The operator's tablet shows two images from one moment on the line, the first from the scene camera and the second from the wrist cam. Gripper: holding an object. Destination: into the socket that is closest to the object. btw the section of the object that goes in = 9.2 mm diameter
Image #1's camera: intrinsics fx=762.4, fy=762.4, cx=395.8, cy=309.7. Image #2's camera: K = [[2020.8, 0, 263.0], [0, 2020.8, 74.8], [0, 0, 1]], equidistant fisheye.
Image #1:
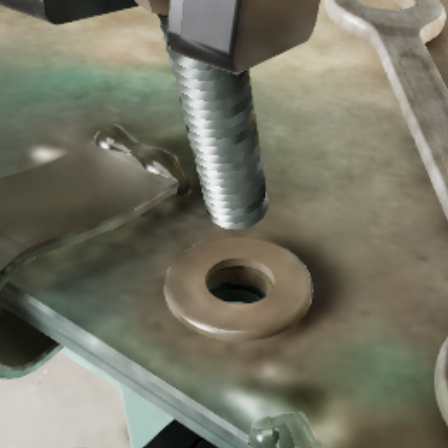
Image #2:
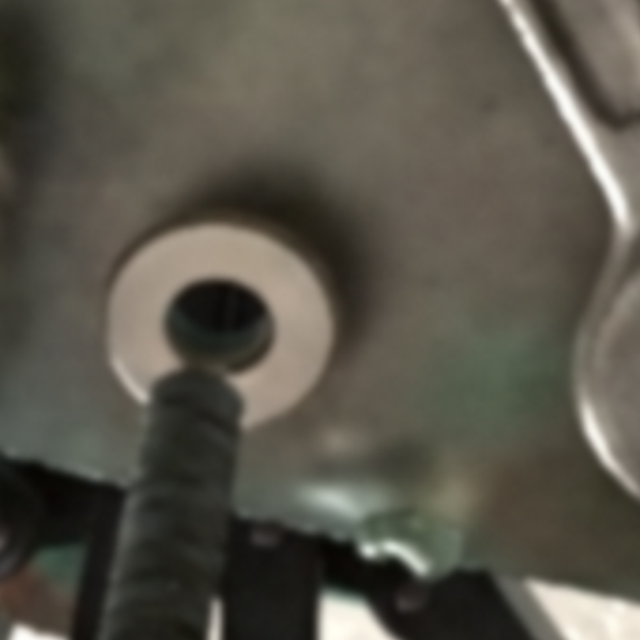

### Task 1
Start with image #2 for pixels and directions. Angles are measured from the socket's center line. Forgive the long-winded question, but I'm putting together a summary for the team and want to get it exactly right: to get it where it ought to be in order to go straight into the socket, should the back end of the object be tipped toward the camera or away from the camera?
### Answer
Toward
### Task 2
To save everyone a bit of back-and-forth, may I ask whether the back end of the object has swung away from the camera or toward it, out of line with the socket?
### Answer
Away
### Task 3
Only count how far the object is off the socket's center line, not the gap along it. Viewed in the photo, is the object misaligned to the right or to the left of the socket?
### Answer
Left
